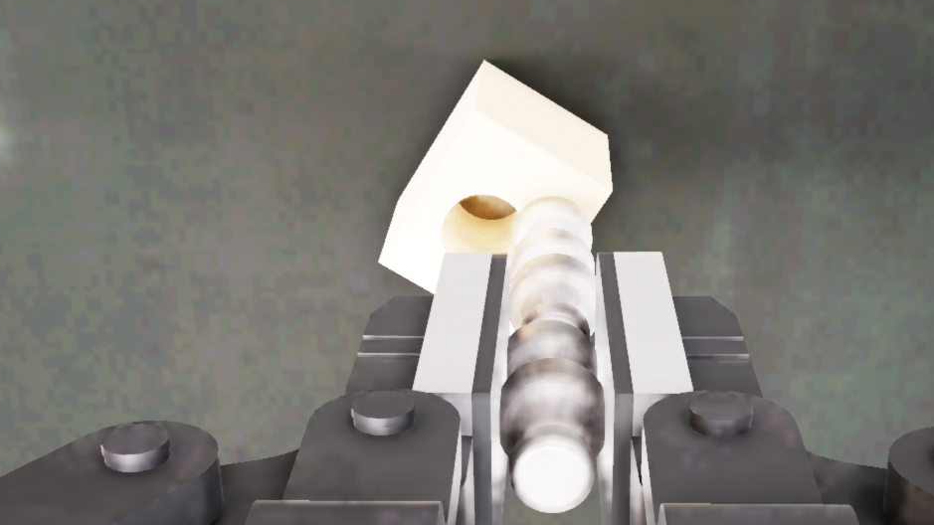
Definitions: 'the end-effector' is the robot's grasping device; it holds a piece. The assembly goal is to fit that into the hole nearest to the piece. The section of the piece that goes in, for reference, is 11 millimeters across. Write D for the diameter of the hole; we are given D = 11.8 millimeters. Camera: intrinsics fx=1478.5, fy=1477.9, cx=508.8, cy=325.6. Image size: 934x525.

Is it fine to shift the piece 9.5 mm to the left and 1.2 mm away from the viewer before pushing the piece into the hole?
Not yet. Tilt the piece's back end 4.2° away from the viewer, pivoting on its leading end. Then make that move, and push it straight in.
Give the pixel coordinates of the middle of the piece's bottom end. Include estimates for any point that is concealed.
[552, 233]
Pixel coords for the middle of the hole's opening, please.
[483, 234]
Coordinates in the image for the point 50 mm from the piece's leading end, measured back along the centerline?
[551, 362]
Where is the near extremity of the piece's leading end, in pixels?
[555, 194]
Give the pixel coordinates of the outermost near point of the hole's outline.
[486, 194]
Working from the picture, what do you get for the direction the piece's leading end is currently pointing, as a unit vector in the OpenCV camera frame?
[0.03, -0.33, 0.94]
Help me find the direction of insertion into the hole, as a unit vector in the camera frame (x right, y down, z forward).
[0.03, -0.40, 0.92]
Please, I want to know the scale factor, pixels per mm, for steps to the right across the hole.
7.2
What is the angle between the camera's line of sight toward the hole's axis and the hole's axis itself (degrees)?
20.3°
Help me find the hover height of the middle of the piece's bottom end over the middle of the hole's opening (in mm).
0.4 mm
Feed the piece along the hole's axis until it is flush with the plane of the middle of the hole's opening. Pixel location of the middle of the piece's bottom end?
[552, 232]
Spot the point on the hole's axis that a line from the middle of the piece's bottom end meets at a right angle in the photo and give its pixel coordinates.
[483, 235]
